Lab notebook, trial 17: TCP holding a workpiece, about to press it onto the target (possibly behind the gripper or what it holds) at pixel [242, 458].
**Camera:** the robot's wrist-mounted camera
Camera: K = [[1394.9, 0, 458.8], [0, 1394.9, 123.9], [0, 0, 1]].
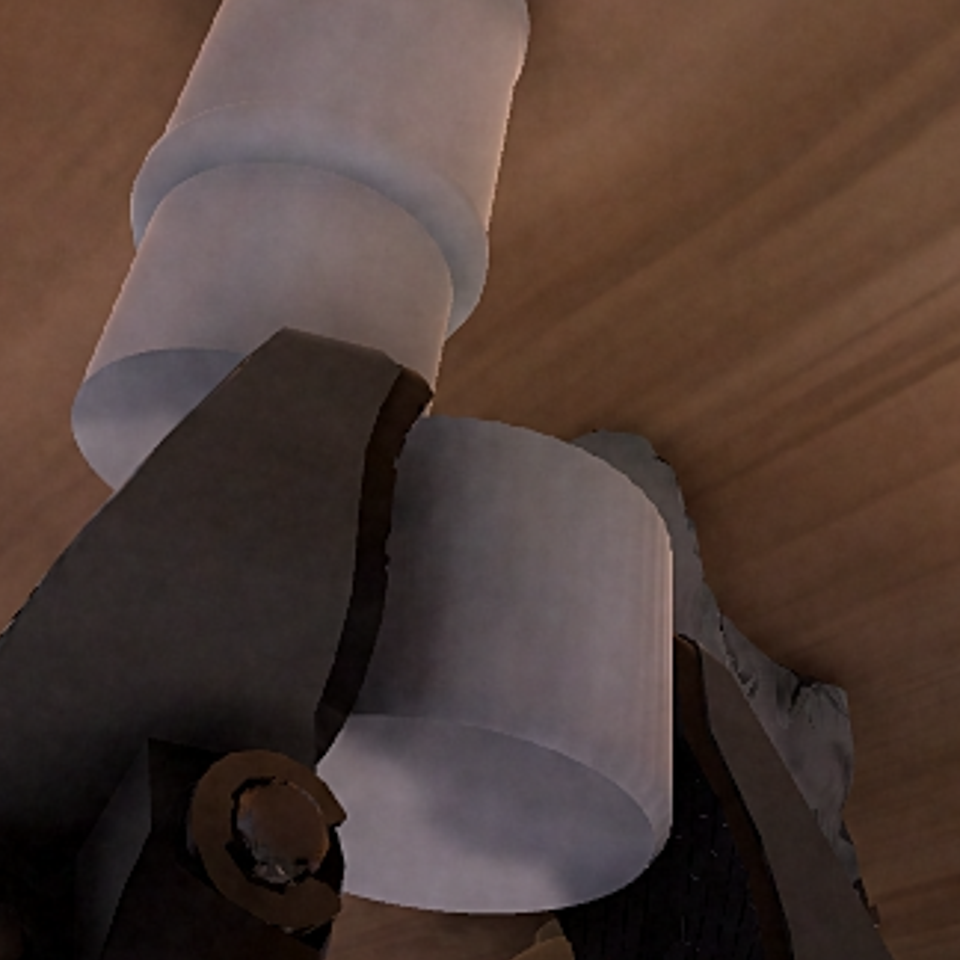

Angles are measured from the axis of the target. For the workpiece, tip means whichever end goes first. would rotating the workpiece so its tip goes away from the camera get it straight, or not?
no
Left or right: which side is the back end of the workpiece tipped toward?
Right
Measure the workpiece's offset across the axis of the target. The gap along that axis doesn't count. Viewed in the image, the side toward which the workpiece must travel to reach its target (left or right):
Left
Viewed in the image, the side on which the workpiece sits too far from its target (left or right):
Right
